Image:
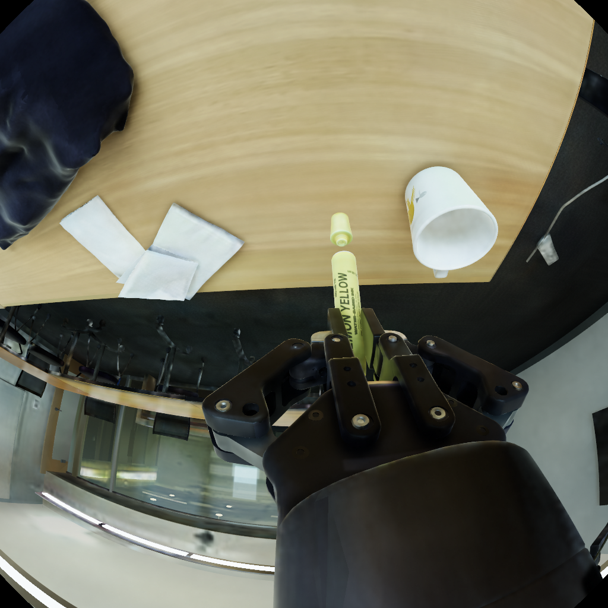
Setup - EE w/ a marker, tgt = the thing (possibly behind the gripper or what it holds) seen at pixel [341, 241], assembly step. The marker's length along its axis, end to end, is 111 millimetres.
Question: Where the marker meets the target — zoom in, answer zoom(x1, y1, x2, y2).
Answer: zoom(290, 200, 390, 300)
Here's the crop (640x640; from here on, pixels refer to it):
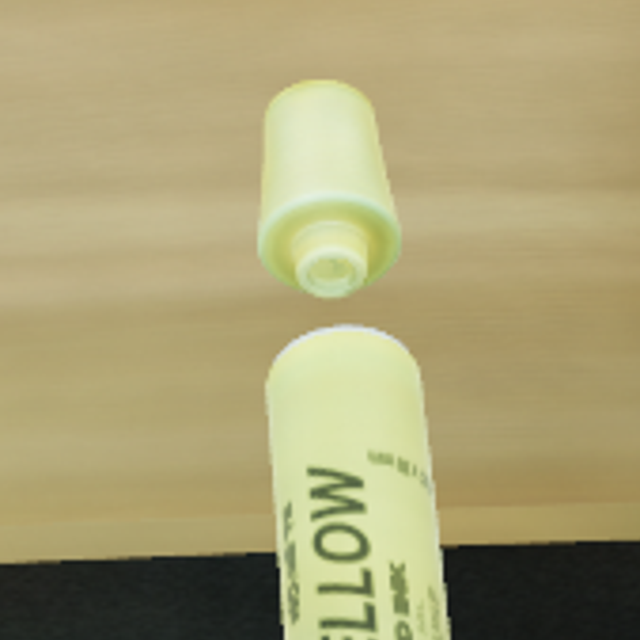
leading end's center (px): (342, 375)
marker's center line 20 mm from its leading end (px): (355, 508)
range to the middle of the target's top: 22.9 cm
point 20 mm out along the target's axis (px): (340, 385)
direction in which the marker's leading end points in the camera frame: [0.01, -0.84, 0.55]
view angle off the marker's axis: 48 deg
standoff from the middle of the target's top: 20.6 mm
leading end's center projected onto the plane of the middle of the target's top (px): (333, 251)
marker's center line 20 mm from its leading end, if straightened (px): (351, 511)
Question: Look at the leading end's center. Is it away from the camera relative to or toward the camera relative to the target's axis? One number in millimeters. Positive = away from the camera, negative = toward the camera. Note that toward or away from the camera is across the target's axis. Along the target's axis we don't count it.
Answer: -2.5
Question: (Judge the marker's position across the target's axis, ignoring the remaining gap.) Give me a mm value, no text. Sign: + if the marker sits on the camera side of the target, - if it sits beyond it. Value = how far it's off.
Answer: 2.5
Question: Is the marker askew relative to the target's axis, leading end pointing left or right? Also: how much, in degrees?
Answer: 1 deg left
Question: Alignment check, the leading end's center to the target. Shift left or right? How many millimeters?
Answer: 0.4 mm left
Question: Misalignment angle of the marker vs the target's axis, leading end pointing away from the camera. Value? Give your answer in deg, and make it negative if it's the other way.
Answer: 1
